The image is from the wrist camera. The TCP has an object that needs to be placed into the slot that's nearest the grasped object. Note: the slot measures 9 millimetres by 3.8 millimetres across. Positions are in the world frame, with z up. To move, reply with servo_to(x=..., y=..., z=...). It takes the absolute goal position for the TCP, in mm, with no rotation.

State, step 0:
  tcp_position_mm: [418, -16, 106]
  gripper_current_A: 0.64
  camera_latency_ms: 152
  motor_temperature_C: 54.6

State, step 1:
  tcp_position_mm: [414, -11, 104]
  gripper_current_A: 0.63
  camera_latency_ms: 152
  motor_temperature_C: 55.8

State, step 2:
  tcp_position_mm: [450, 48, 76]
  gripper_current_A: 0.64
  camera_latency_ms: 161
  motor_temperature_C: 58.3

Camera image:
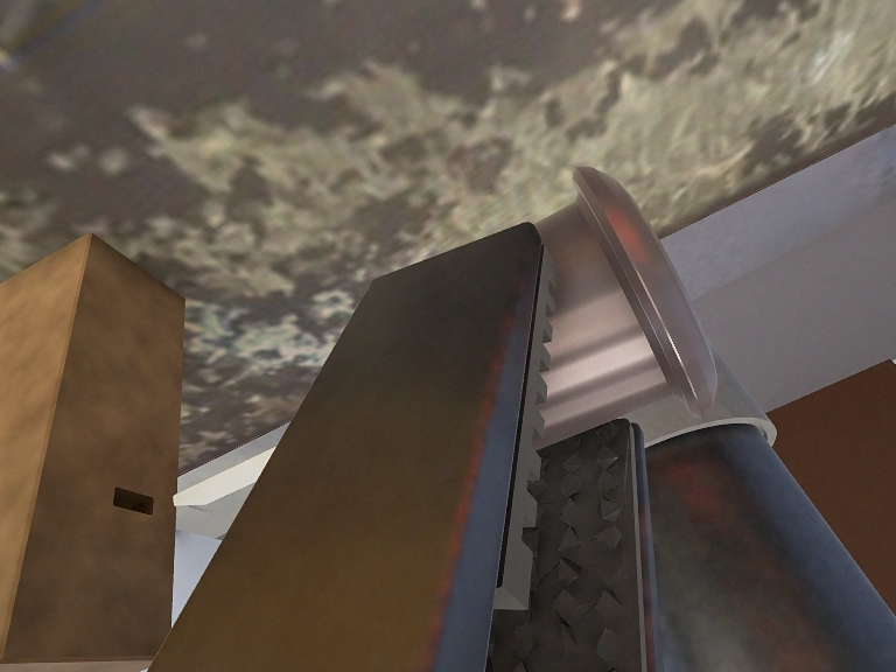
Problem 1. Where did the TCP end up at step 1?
[414, -11, 104]
